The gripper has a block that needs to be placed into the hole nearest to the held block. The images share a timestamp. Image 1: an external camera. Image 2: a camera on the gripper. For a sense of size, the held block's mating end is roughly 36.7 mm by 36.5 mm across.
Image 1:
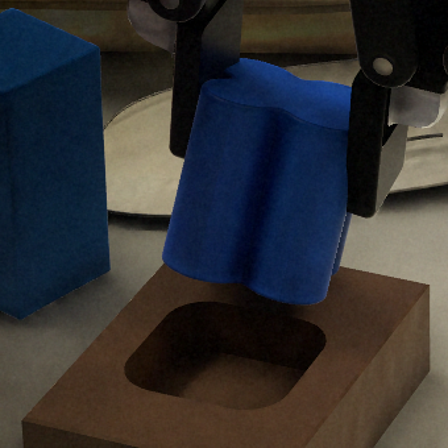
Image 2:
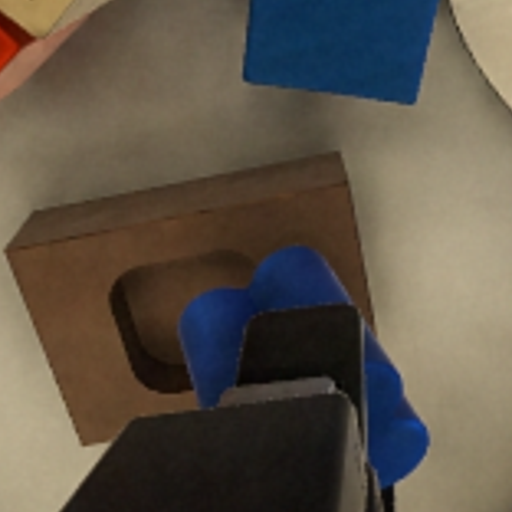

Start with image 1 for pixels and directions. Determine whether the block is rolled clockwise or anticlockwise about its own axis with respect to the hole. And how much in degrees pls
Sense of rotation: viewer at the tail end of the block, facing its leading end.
13 deg anticlockwise
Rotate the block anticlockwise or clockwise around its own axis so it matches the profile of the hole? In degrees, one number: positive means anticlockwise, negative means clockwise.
-13
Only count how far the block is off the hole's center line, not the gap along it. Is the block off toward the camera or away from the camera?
away from the camera
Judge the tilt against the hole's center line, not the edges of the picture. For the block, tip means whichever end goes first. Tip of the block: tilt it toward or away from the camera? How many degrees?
Away, 11°
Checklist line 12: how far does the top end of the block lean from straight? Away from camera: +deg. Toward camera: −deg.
11°
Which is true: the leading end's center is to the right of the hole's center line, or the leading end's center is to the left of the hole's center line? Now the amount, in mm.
6.1 mm right
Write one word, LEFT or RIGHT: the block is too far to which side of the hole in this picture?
RIGHT
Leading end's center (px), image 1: (251, 265)
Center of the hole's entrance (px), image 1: (226, 354)
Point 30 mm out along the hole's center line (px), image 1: (221, 233)
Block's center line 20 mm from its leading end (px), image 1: (270, 179)
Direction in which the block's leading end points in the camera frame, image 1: [-0.22, 0.92, 0.31]
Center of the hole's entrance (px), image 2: (196, 325)
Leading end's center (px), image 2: (270, 327)
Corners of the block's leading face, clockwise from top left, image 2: (161, 315), (309, 229), (363, 337), (233, 415)
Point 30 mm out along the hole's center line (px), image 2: (184, 403)
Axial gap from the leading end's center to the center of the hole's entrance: 11.2 mm
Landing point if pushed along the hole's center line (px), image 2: (269, 302)
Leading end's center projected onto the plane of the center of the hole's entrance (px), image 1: (252, 308)
